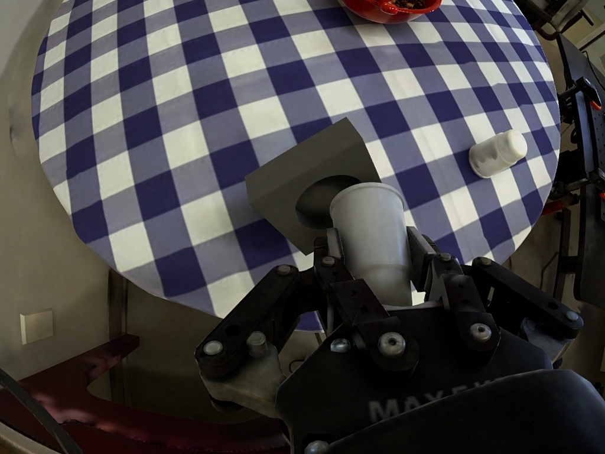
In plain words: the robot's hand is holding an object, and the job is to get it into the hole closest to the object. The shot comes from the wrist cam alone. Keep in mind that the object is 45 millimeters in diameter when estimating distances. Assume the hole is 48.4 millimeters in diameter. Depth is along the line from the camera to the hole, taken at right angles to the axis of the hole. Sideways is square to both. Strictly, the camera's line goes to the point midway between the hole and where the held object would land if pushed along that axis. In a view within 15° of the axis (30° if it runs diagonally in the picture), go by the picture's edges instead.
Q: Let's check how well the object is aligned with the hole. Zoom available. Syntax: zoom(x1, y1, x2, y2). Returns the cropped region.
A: zoom(200, 100, 460, 360)
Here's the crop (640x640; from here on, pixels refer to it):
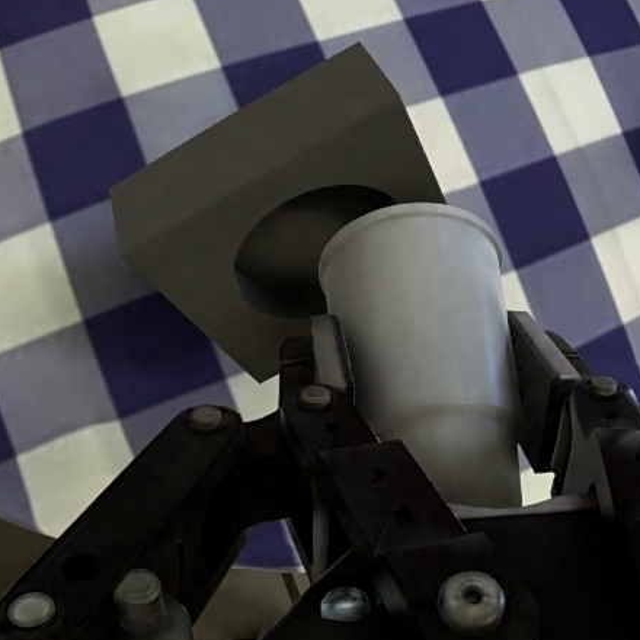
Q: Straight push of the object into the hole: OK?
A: No. Tilt the object's tail end 16° right, pivoting on its leading end. Shift the object 19 mm left and 1 mm away from the camera. Then slide it straight in.
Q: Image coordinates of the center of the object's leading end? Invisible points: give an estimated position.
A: [410, 264]
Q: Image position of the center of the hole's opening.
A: [323, 256]
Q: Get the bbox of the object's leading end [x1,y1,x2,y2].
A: [319, 201, 500, 317]
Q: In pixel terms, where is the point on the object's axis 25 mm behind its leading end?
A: [422, 352]
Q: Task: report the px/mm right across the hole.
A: 3.8
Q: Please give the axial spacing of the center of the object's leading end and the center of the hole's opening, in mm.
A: 16
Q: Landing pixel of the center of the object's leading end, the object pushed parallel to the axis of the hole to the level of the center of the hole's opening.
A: [386, 221]
